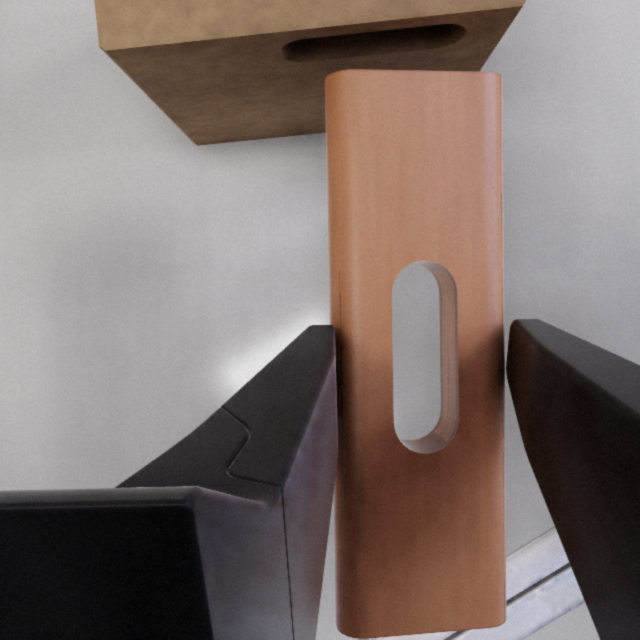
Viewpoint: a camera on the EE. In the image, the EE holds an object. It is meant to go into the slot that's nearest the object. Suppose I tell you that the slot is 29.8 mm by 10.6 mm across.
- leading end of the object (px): (413, 79)
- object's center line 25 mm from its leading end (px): (415, 235)
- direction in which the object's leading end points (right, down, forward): [-0.02, -1.00, -0.05]
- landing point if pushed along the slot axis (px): (410, 39)
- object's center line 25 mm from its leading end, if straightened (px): (427, 234)
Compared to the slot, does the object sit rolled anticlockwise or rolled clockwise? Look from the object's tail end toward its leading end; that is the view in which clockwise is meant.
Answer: clockwise
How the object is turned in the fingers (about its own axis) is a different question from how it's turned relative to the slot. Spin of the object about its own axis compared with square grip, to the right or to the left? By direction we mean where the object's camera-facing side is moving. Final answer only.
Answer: right
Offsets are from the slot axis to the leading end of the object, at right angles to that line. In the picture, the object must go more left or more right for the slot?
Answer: More left
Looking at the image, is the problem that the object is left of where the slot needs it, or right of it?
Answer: It's right of it.
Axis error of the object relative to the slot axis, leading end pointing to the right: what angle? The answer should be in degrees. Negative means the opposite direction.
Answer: 4.3
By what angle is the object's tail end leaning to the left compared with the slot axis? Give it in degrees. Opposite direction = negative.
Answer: 4.3
